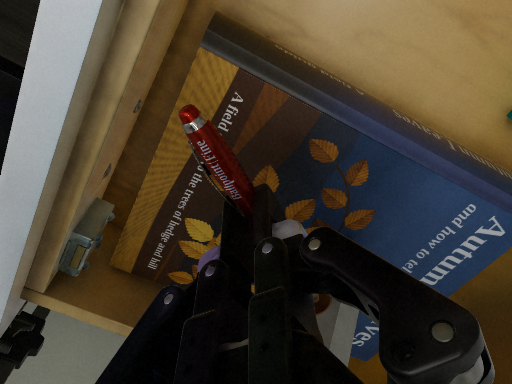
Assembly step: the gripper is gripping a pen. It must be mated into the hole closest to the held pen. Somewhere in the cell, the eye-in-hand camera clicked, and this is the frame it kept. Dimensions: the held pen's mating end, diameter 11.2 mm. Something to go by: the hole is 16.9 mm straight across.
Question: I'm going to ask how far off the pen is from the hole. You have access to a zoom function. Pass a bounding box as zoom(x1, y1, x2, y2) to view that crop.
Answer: zoom(280, 240, 380, 340)
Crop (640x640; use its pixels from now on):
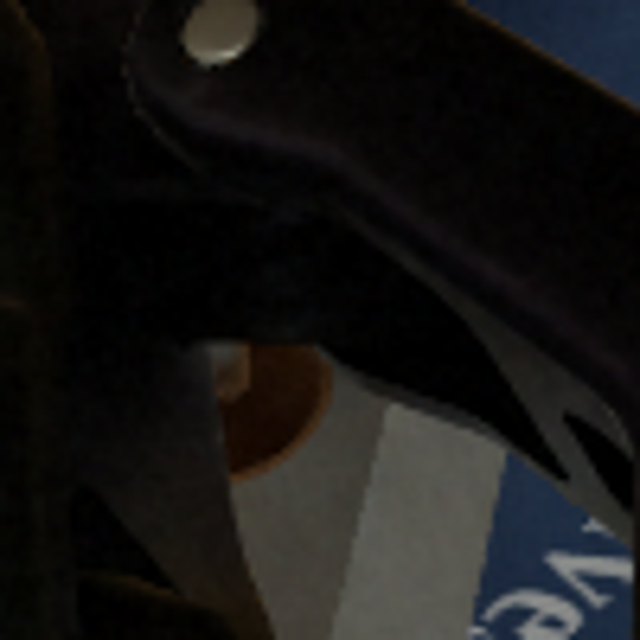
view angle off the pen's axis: 39 degrees
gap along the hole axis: 3.5 mm
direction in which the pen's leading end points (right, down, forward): [0.46, 0.70, 0.54]
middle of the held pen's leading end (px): [231, 382]
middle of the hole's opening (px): [235, 394]
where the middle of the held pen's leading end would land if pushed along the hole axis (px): [246, 405]
